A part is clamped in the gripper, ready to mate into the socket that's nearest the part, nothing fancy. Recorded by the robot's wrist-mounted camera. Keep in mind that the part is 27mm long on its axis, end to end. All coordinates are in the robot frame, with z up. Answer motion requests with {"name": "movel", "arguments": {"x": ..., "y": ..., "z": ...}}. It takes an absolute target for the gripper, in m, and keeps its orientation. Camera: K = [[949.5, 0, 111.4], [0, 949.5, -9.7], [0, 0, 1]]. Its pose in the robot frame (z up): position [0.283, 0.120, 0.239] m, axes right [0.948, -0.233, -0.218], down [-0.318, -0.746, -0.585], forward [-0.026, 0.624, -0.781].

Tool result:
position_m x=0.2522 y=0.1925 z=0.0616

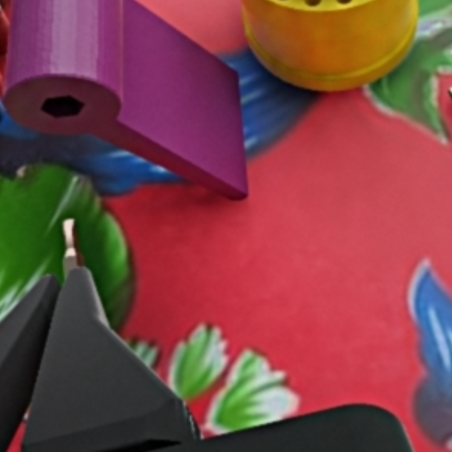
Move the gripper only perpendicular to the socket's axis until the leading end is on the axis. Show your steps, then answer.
Now at x=0.2522 y=0.1925 z=0.0616
Move by x=-0.0013 y=0.0003 z=0.0036
x: 0.2522 - 0.0013 = 0.2509
y: 0.1925 + 0.0003 = 0.1928
z: 0.0616 + 0.0036 = 0.0652
So: {"name": "movel", "arguments": {"x": 0.2509, "y": 0.1928, "z": 0.0652}}
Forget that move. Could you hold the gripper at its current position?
{"name": "movel", "arguments": {"x": 0.2522, "y": 0.1925, "z": 0.0616}}
